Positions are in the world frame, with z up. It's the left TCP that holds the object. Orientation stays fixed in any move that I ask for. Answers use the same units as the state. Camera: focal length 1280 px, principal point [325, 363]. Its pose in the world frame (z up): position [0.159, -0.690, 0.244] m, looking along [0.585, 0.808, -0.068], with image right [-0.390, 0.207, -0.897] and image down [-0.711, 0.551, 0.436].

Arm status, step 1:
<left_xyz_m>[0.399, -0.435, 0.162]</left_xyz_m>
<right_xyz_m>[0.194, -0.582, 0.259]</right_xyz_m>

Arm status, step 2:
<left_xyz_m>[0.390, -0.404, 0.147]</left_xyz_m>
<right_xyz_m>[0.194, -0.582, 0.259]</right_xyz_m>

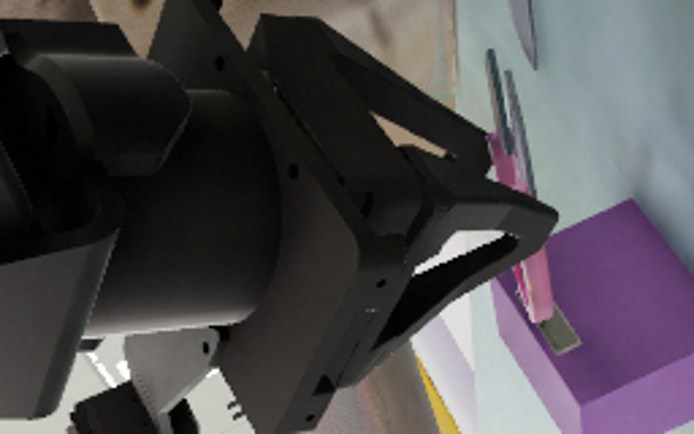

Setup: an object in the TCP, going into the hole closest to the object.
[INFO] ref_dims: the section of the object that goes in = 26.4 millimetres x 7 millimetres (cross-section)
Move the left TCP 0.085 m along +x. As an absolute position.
[0.475, -0.404, 0.147]

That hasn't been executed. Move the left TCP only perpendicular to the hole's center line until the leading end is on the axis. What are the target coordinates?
[0.390, -0.404, 0.143]
